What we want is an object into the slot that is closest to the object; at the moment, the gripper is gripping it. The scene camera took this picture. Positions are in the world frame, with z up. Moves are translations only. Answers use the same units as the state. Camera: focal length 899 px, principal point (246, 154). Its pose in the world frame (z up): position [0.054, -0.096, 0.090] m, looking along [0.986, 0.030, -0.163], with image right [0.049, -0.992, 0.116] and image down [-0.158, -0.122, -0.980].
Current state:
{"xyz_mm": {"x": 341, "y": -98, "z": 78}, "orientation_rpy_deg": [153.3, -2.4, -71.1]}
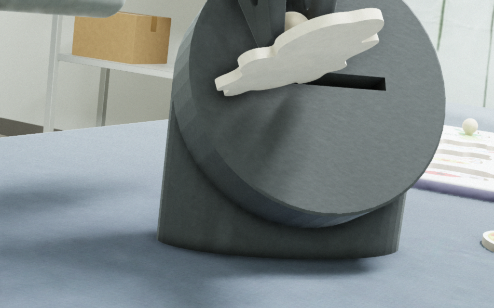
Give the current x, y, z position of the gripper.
{"x": 341, "y": -98, "z": 78}
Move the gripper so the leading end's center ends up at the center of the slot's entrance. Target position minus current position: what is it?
{"x": 13, "y": -20, "z": 3}
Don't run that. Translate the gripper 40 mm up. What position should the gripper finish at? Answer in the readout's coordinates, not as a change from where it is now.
{"x": 341, "y": -98, "z": 118}
